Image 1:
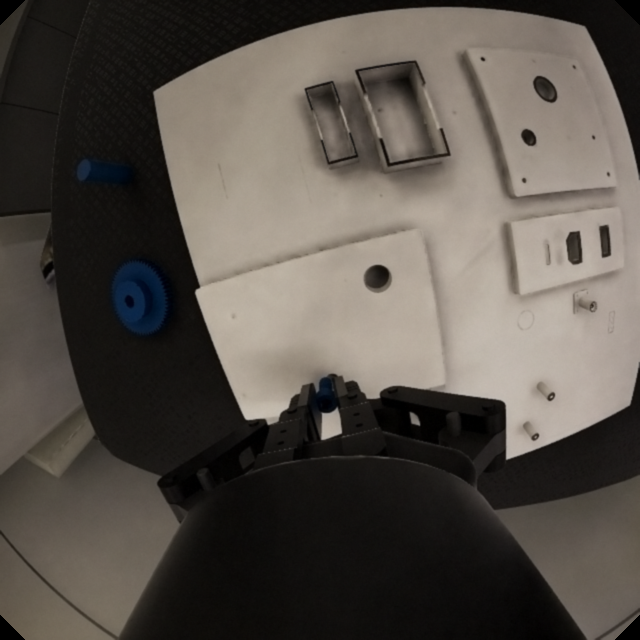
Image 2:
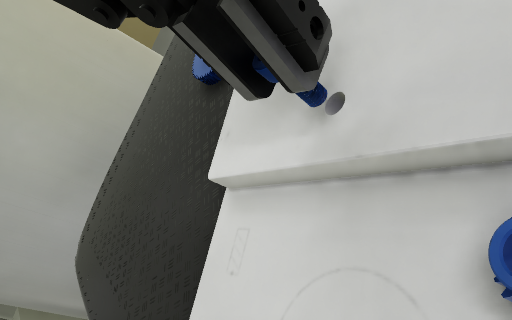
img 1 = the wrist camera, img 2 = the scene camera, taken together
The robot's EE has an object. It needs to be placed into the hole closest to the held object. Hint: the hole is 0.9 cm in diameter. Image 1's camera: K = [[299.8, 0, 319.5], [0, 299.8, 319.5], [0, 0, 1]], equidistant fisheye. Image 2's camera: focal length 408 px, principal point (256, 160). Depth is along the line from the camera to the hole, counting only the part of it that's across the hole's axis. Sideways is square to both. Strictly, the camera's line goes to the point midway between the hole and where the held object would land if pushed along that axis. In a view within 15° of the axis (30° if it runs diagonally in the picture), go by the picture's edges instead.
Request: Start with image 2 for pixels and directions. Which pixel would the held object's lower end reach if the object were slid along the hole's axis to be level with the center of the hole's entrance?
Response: (326, 103)
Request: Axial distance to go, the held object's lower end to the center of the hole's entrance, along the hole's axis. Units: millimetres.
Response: 4.3 mm
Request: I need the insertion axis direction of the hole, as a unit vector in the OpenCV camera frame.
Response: [0.75, 0.38, 0.53]
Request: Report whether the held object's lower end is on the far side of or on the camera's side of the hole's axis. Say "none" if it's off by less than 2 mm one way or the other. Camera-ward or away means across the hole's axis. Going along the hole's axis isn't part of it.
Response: far side
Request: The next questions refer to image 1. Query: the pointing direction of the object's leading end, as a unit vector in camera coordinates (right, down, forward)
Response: [-0.01, -0.26, 0.96]
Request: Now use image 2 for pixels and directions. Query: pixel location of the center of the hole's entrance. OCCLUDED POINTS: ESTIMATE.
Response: (334, 103)
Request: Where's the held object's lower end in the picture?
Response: (318, 97)
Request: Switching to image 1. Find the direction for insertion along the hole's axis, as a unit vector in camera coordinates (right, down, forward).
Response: [0.11, -0.30, 0.95]
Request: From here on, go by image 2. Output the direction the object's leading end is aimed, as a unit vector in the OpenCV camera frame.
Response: [0.67, 0.40, 0.63]
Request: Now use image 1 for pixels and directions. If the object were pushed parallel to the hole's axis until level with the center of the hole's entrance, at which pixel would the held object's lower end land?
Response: (326, 379)
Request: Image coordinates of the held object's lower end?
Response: (325, 382)
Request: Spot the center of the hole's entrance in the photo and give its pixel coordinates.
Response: (332, 379)
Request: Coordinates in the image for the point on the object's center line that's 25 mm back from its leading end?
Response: (326, 402)
